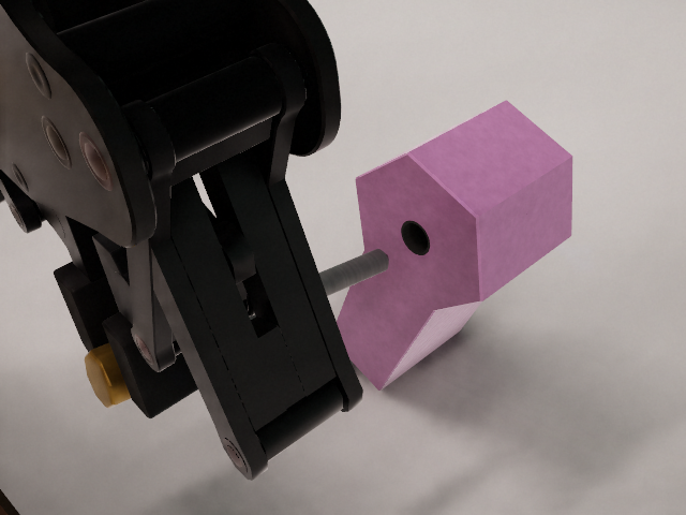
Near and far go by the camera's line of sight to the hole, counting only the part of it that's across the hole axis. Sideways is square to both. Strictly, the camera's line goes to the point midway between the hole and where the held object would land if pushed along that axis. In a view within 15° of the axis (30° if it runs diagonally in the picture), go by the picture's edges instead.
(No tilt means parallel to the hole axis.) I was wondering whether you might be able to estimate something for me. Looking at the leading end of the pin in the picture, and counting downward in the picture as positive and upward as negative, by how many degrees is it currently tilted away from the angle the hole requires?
+7°
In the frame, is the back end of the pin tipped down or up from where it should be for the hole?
up
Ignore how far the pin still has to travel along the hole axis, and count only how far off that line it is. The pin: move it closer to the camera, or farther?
Closer
